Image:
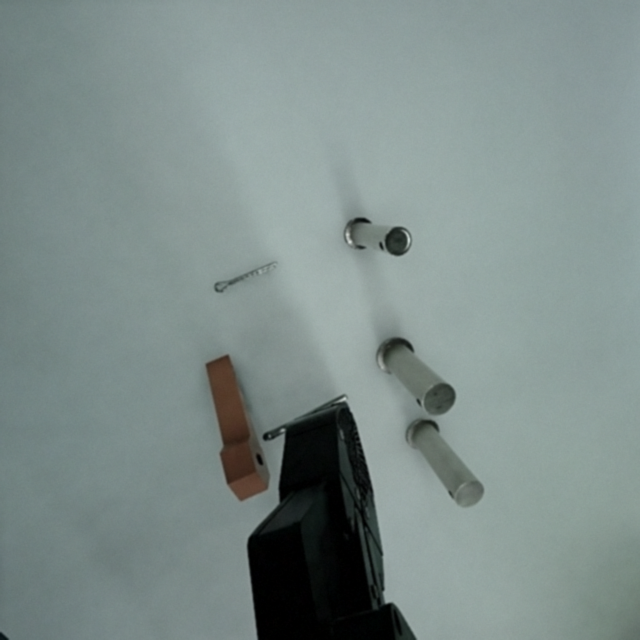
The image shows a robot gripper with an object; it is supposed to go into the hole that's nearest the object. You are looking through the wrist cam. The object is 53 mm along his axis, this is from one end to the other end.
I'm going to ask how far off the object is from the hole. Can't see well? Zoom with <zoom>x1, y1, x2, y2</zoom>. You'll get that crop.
<zoom>210, 390, 310, 490</zoom>
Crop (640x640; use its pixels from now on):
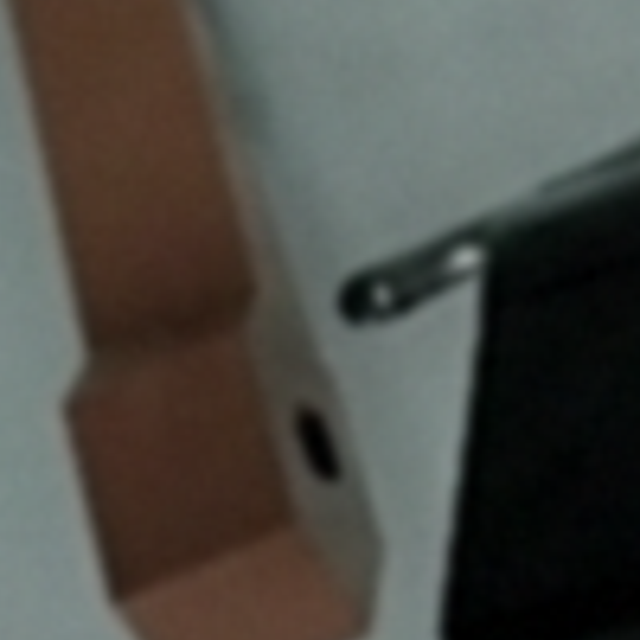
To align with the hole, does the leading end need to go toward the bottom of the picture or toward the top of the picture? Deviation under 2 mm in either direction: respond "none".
Down
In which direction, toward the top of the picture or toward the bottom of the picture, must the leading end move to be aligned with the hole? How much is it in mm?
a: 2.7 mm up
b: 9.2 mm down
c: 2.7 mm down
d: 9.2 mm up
b
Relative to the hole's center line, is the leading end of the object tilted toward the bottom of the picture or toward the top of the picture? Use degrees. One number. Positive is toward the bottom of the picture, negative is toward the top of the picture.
3.2
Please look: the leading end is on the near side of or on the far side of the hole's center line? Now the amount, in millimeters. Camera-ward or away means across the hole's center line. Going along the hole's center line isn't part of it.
Can't tell exactly from this view: probably between 6.0 mm to the near side and 5.0 mm to the far side. A closer look or another angle would help.
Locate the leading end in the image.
(341, 313)
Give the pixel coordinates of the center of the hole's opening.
(317, 442)
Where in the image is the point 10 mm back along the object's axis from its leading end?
(443, 262)
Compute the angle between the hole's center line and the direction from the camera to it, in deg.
77.2
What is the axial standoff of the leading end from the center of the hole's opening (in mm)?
5.3
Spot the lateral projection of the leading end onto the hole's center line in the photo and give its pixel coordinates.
(373, 417)
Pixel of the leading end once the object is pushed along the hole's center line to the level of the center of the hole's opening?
(286, 337)
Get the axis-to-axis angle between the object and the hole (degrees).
3.2
